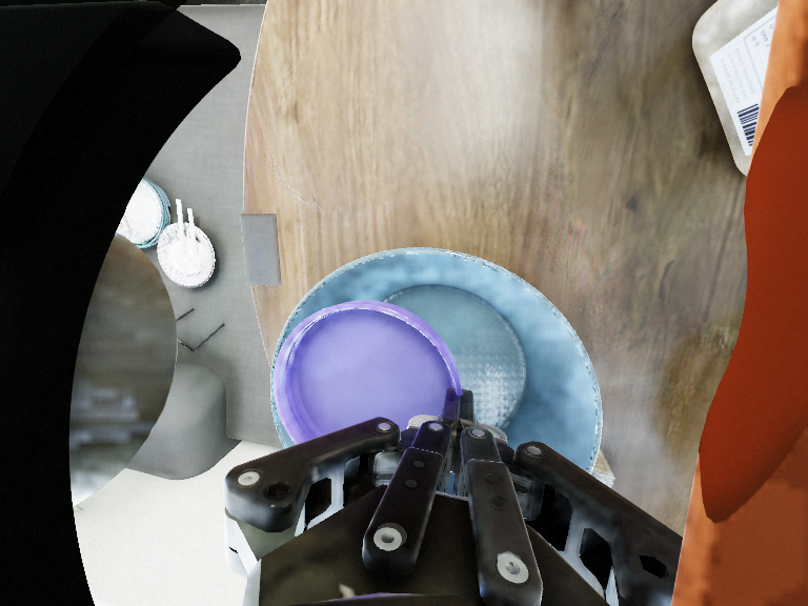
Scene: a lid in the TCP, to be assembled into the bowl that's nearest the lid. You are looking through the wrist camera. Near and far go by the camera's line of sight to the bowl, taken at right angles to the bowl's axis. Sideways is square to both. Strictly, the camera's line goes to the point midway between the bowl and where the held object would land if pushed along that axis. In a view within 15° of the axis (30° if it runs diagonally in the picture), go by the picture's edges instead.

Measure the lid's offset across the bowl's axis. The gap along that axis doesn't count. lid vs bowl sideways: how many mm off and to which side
29.4 mm, left
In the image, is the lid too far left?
Yes
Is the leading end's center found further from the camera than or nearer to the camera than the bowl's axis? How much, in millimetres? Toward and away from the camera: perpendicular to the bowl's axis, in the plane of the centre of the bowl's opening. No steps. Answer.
4.9 mm nearer
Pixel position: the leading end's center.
[372, 386]
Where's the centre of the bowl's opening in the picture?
[420, 416]
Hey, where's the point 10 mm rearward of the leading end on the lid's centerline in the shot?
[366, 394]
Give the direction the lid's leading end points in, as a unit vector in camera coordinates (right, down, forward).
[0.21, -0.21, 0.96]
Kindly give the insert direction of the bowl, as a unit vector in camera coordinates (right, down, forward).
[0.21, -0.21, 0.96]
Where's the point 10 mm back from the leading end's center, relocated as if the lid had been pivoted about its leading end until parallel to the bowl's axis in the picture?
[366, 394]
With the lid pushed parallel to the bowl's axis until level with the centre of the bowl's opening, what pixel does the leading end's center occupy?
[374, 383]
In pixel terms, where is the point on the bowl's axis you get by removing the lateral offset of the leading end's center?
[419, 420]
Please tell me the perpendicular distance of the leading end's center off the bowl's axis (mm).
29.8
